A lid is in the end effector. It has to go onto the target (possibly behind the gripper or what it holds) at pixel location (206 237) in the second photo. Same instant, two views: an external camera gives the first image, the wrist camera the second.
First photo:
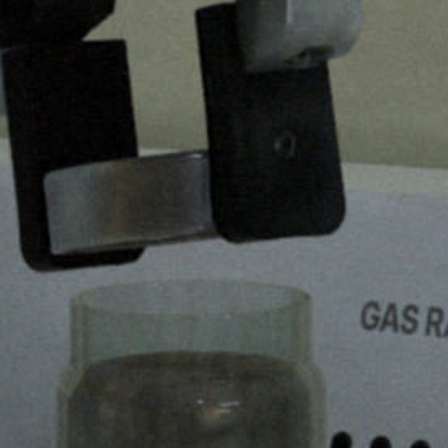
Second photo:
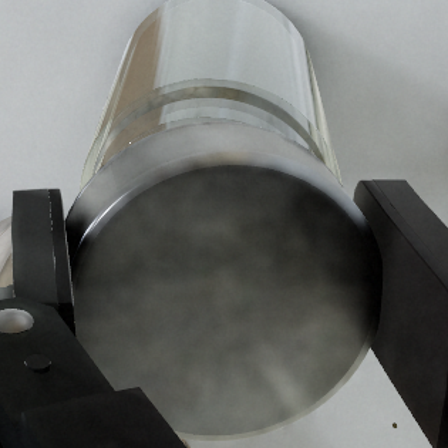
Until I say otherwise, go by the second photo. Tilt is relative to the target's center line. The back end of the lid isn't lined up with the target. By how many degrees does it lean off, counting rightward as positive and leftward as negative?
+11.5°
